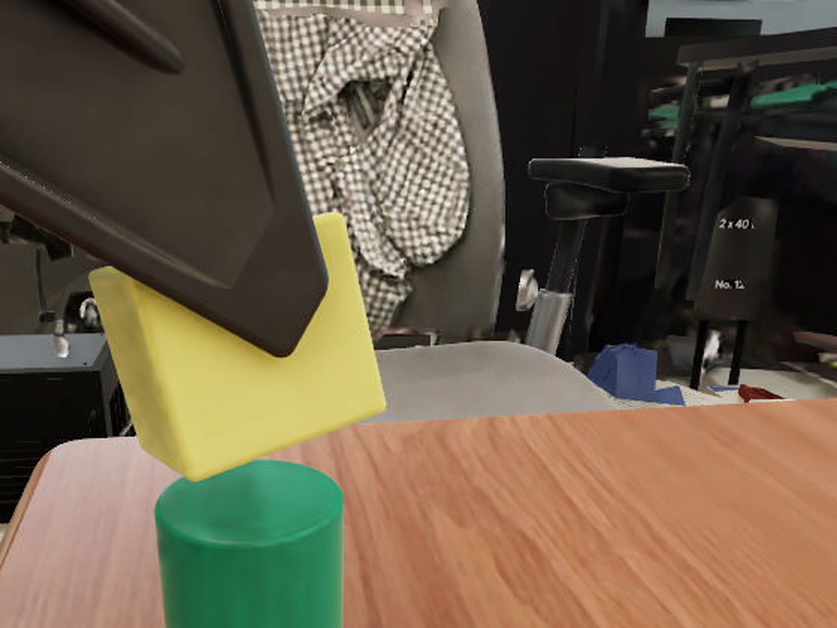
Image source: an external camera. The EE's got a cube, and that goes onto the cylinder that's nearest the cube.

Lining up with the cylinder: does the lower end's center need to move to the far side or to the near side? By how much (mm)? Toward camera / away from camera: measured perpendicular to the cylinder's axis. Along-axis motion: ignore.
Far side, 2.1 mm

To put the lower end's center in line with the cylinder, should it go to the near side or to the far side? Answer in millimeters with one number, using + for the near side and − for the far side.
-2.1

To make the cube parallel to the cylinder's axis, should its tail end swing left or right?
Right

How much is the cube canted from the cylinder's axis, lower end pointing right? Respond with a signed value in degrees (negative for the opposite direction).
+13

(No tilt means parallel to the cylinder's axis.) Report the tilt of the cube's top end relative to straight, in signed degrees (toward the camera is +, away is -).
-9°

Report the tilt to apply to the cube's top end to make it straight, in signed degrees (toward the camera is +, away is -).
+9°

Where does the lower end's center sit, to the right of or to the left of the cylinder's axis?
Right

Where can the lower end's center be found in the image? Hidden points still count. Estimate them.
(259, 433)

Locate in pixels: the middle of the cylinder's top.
(250, 495)

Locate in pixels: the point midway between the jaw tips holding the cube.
(285, 310)

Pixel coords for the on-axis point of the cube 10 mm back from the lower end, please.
(241, 369)

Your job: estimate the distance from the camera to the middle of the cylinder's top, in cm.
13.7 cm

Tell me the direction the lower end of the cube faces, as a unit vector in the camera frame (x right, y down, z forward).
[0.23, 0.94, 0.25]

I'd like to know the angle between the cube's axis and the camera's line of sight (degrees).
77°

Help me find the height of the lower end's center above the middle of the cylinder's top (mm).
11.5 mm

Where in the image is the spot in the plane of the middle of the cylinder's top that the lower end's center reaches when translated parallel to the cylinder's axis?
(262, 501)

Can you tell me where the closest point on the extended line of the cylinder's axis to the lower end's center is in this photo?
(247, 428)

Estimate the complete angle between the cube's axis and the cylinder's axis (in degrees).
16°
